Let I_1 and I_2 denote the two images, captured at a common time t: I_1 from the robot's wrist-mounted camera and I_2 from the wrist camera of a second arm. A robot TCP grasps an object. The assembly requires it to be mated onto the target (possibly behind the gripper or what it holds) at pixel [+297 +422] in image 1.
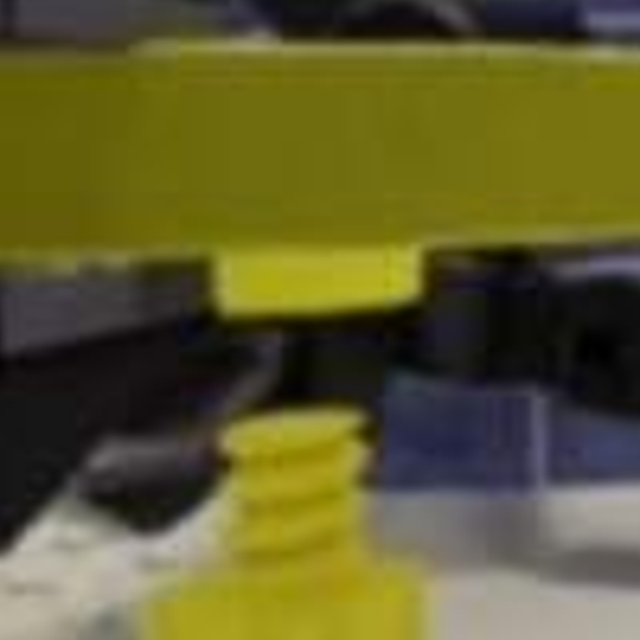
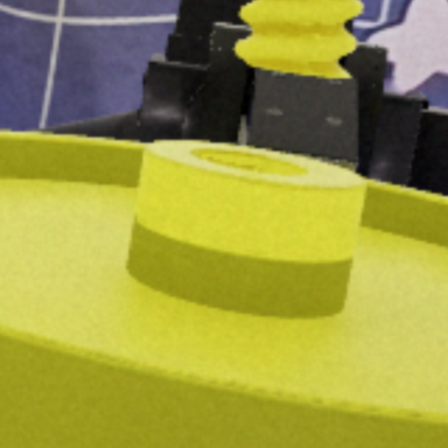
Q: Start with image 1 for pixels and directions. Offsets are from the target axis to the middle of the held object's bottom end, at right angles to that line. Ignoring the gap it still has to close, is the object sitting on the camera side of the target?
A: No
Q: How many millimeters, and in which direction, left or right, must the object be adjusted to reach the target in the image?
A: 2.0 mm, right
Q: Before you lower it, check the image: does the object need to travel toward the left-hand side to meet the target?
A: No
